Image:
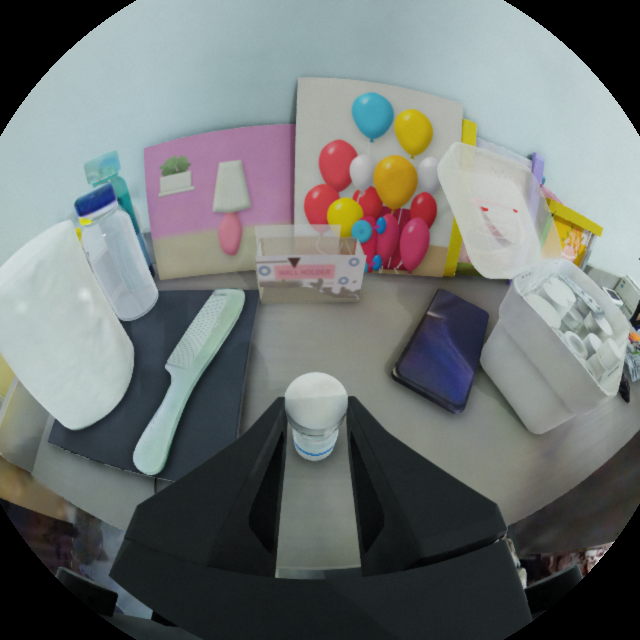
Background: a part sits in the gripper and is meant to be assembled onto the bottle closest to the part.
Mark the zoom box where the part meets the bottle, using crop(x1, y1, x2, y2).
crop(260, 350, 380, 470)
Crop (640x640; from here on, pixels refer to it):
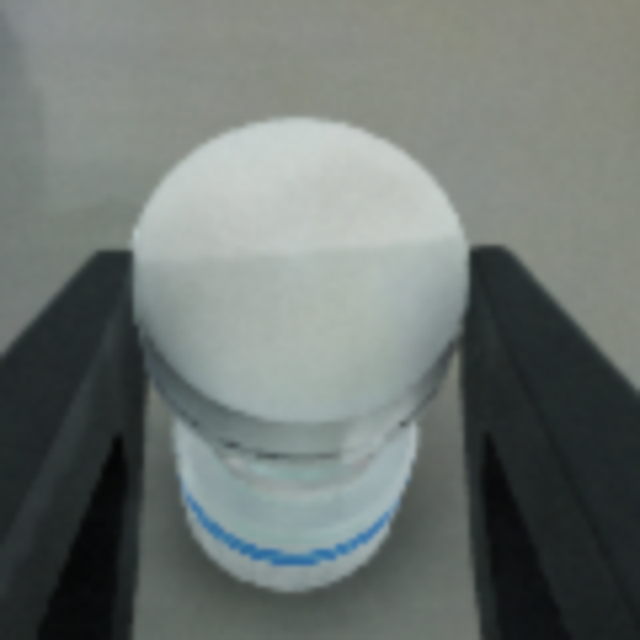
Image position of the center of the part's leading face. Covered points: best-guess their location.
[297, 317]
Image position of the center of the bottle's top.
[298, 404]
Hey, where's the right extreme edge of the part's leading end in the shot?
[457, 325]
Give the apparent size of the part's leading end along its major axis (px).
320
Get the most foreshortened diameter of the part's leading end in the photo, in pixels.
291
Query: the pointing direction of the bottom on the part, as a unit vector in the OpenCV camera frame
[-0.04, 0.66, 0.75]
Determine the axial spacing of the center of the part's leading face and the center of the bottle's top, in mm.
39.2
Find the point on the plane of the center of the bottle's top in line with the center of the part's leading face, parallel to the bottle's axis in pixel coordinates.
[288, 450]
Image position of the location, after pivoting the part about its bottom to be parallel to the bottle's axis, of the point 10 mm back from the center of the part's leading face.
[300, 268]
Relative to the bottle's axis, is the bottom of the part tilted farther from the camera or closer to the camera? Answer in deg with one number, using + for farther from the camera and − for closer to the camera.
+2
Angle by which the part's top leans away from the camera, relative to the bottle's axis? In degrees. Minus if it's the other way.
-2
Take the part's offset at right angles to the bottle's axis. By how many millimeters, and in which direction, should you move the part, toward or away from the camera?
5.7 mm away from the camera
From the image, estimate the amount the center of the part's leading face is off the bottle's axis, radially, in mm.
5.7
